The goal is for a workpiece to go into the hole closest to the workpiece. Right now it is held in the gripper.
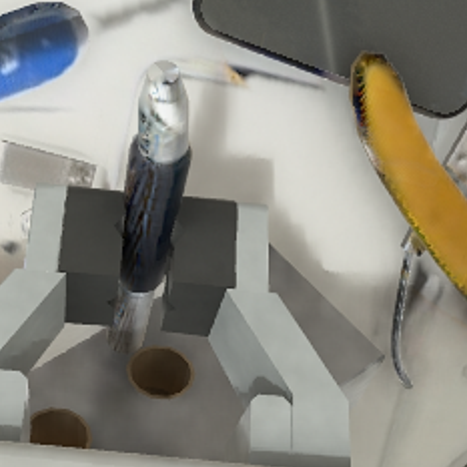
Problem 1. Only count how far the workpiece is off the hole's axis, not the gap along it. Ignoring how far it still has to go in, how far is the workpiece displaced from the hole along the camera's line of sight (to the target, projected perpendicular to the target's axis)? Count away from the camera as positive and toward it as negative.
+3.1 mm
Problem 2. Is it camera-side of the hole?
No.
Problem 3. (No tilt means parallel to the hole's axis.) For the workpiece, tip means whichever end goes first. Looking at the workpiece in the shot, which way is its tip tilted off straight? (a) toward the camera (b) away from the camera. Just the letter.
b
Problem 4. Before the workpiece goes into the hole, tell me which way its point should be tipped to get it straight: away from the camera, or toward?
Toward
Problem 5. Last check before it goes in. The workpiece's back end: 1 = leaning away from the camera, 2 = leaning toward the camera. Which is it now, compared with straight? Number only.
2
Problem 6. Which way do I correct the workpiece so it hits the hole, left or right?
right
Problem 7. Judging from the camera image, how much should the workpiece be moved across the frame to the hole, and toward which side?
8.7 mm toward the right
